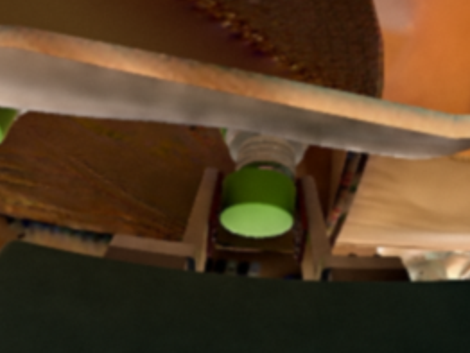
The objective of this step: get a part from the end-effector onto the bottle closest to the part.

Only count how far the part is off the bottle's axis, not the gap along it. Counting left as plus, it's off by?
2.7 mm
